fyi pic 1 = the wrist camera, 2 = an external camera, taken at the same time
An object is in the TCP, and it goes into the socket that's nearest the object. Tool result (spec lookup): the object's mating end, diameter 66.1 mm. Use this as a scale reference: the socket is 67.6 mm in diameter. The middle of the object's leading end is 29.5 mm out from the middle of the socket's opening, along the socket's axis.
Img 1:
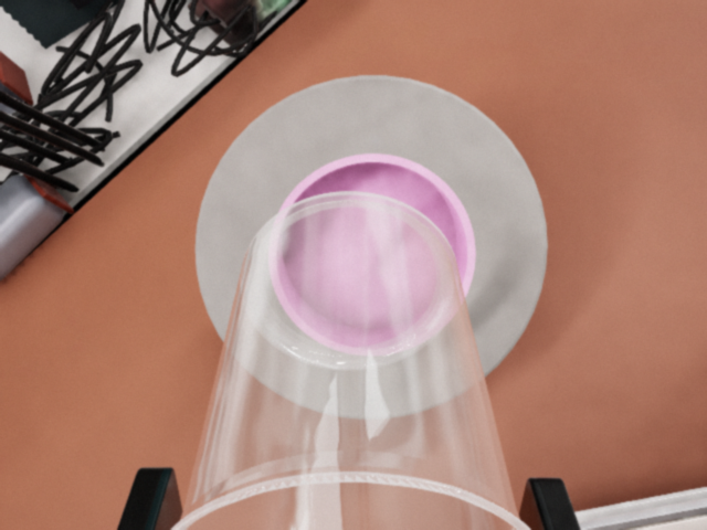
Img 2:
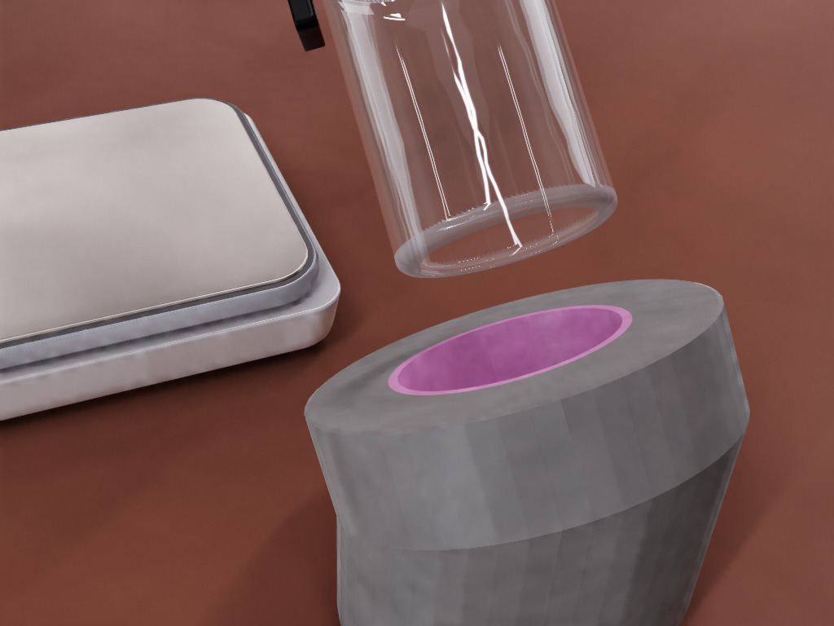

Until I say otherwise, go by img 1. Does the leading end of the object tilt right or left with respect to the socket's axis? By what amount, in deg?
Right, 1.0°
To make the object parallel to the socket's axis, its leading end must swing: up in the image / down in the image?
Down
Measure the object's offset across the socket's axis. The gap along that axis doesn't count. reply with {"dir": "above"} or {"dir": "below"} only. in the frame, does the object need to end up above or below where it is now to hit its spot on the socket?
{"dir": "above"}
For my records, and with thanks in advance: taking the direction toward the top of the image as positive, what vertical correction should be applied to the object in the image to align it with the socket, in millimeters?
+0.6 mm
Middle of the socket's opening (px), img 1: x=372, y=258
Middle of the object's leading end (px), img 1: x=350, y=282
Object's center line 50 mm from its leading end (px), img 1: x=349, y=404
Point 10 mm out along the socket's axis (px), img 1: x=373, y=265
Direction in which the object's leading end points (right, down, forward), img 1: [0.00, -0.57, 0.82]
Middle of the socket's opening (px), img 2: x=508, y=347
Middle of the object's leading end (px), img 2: x=509, y=242
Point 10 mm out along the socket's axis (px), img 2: x=499, y=315
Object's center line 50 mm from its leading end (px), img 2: x=461, y=83
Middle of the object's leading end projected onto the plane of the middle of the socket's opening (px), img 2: x=535, y=338
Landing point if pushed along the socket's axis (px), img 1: x=348, y=260
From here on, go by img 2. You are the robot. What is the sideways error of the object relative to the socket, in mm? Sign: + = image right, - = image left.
+8.3 mm
